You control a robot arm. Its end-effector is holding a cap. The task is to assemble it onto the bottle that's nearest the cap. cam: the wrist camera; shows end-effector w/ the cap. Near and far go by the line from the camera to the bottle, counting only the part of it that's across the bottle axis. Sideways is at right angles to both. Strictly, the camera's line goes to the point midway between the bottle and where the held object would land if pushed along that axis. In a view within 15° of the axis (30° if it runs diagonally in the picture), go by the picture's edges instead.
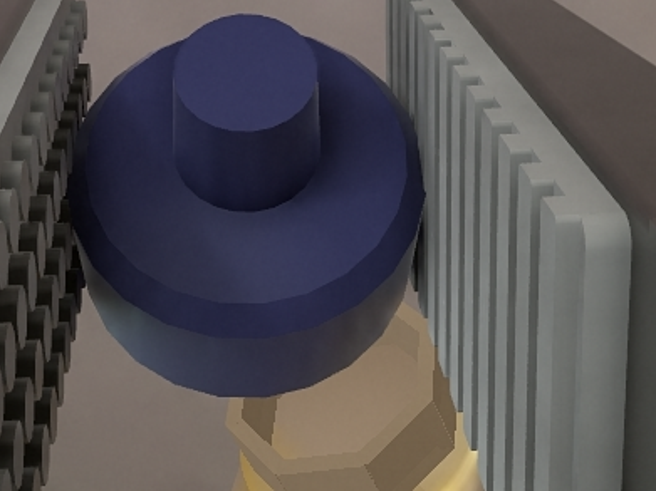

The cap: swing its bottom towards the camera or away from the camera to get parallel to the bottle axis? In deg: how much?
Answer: 23° towards
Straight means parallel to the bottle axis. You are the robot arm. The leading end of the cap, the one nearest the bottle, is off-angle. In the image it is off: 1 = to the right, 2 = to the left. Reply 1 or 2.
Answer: 2
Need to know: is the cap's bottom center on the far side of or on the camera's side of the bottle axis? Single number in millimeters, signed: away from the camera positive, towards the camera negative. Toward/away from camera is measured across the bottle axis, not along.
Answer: -2.4
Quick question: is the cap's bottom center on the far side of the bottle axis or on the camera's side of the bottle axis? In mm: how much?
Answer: 2.4 mm to the camera's side
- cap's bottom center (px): [248, 238]
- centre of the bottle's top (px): [331, 374]
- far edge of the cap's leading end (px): [195, 109]
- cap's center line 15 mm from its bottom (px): [246, 131]
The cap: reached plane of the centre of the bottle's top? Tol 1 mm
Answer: no
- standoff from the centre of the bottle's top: 20.3 mm
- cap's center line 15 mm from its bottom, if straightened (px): [170, 94]
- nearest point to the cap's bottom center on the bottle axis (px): [245, 215]
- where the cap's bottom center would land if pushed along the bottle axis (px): [335, 397]
